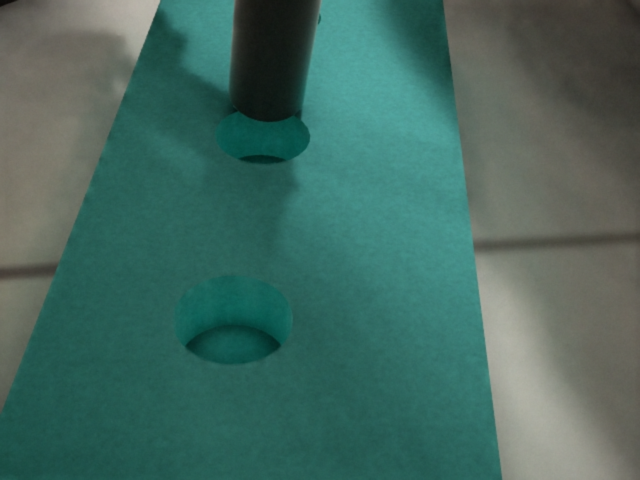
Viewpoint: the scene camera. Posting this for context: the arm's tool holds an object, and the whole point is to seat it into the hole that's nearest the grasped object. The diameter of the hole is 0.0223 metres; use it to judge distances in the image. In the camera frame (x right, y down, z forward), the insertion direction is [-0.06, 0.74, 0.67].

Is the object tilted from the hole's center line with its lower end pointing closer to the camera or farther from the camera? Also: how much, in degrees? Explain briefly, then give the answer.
Lower end at (266, 93)
20 mm back along its center line: (273, 32)
If it were straight, that would be at (268, 19)
The difference has a component of 10.5 px closer to the camera
At about 2.18 px/mm, that's 10.5 / 2.18 = 4.8 mm
Its top leans asin(4.8 / 20) = 14° that way, so its lower end points farther from the camera
Final answer: 14° farther

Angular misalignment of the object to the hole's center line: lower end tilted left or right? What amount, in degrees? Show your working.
Lower end at (266, 93)
20 mm back along its center line: (273, 32)
If it were straight, that would be at (268, 19)
The difference has a component of 5.7 px right
At about 4.4 px/mm, that's 5.7 / 4.4 = 1.3 mm
Its top leans asin(1.3 / 20) = 4° that way, so its lower end points left
Final answer: 4° left

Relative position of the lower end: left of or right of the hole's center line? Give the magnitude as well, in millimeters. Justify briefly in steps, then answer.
Lower end at (266, 93), hole at (262, 134)
Gap along the axis ≈ 2.7 mm
Pushed straight in, it lands at (266, 102)
Its miss has a component of 2.6 px right
Scale that way ≈ 4.15 px/mm
Offset = 2.6 / 4.15 = 0.6 mm
Final answer: 0.6 mm right

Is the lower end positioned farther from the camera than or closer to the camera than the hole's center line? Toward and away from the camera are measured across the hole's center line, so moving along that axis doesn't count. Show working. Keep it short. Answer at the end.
Lower end at (266, 93), hole at (262, 134)
Gap along the axis ≈ 2.7 mm
Pushed straight in, it lands at (266, 102)
Its miss has a component of 32.2 px farther from the camera
Scale that way ≈ 2.38 px/mm
Offset = 32.2 / 2.38 = 13.5 mm
Final answer: Farther

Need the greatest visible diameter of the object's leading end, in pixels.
77

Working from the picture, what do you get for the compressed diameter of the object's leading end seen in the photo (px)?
56

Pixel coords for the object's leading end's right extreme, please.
(304, 96)

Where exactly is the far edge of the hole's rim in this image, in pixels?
(263, 107)

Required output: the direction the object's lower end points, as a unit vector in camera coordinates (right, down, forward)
[-0.14, 0.55, 0.83]

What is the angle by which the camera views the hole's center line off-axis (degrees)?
54
